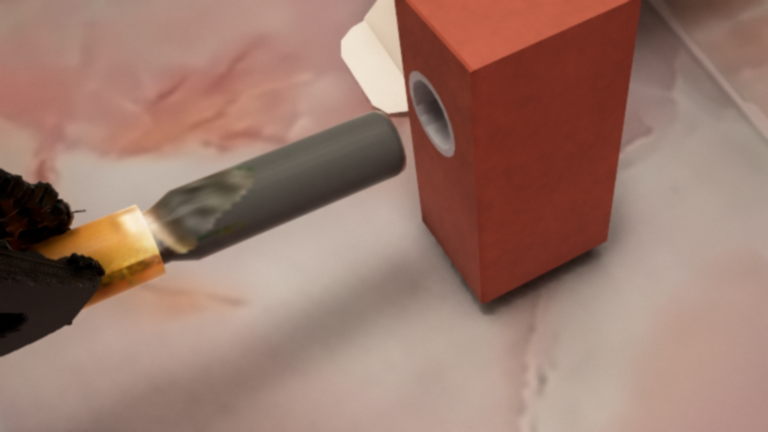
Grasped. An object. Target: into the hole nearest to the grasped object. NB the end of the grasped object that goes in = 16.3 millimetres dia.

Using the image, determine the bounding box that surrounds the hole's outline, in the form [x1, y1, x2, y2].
[412, 79, 450, 148]
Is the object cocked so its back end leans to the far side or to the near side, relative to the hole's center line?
near side
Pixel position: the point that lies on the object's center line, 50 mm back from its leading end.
(190, 222)
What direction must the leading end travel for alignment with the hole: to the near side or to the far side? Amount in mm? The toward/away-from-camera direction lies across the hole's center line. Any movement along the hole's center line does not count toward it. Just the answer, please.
near side, 3.2 mm
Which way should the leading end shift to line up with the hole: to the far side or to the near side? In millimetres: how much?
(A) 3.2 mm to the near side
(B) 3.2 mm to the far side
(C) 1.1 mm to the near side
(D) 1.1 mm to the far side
A
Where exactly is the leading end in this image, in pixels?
(389, 141)
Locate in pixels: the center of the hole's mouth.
(431, 114)
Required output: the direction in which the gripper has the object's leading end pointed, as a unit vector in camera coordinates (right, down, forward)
[0.87, -0.38, 0.32]
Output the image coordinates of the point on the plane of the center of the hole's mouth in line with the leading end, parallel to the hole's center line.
(430, 122)
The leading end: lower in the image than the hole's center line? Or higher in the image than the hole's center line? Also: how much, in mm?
lower, 1.7 mm
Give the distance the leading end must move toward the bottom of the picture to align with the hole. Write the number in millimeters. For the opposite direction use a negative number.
-1.7
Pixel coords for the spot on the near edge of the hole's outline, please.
(442, 109)
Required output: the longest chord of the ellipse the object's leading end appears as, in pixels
69 px
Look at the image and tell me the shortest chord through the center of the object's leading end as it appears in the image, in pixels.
24 px
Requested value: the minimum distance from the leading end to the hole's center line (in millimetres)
3.6 mm
